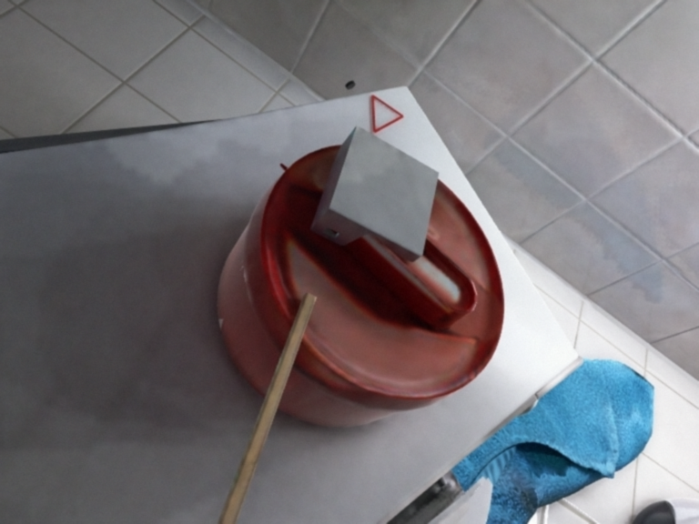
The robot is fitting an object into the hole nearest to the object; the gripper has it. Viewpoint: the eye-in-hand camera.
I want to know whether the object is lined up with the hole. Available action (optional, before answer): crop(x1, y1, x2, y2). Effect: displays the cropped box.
crop(210, 190, 400, 380)
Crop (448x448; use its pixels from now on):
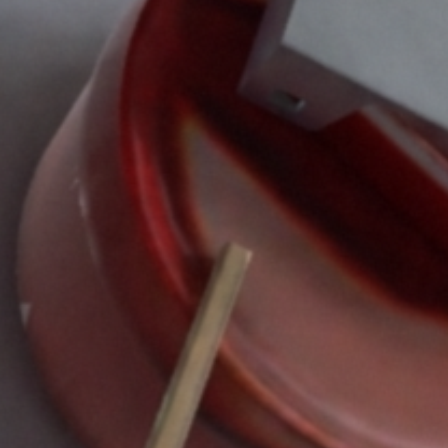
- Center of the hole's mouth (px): [285, 100]
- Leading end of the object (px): [236, 250]
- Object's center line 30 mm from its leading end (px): [179, 408]
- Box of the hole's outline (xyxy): [265, 88, 304, 113]
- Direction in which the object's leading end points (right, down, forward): [0.24, -0.74, 0.63]
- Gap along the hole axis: 30 mm
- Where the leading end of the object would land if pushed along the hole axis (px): [283, 106]
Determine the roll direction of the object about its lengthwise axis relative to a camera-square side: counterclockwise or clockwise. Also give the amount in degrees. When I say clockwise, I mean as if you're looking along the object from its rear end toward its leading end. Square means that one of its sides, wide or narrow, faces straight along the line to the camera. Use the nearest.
Hard to tell from this view: somewhere between 36° clockwise and 3° clockwise. A closer look or another angle would help.
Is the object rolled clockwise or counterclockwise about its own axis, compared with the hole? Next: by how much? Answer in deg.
Can't tell exactly from this view: somewhere between 20° clockwise and 13° counterclockwise. I'd look again from closer, or from another side.
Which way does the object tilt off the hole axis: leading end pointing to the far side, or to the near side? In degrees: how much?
Far side, 5°
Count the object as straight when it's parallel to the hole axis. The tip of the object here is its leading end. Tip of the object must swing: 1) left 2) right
1
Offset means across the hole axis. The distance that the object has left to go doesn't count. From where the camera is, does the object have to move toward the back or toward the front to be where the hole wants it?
front
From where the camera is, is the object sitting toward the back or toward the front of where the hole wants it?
back
